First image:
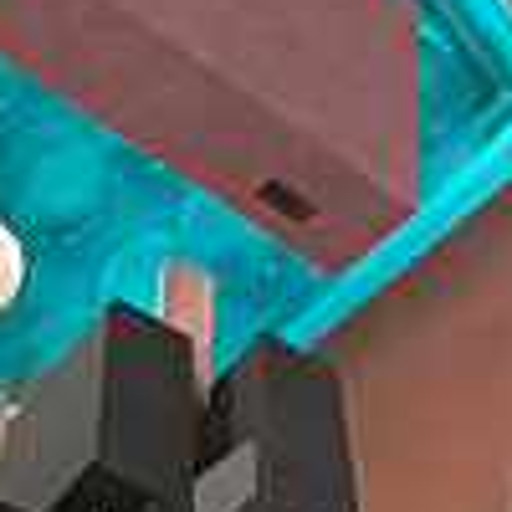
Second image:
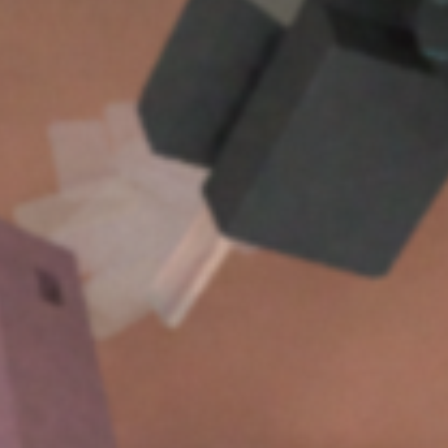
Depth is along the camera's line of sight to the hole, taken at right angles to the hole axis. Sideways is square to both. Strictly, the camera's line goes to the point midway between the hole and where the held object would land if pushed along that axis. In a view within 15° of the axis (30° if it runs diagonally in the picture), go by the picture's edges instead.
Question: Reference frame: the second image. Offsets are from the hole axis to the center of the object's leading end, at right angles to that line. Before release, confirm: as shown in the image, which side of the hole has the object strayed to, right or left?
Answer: Right
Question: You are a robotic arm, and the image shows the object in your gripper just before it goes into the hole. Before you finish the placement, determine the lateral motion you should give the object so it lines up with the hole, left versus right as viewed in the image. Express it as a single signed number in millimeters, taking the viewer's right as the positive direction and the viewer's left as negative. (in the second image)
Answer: -8.9 mm
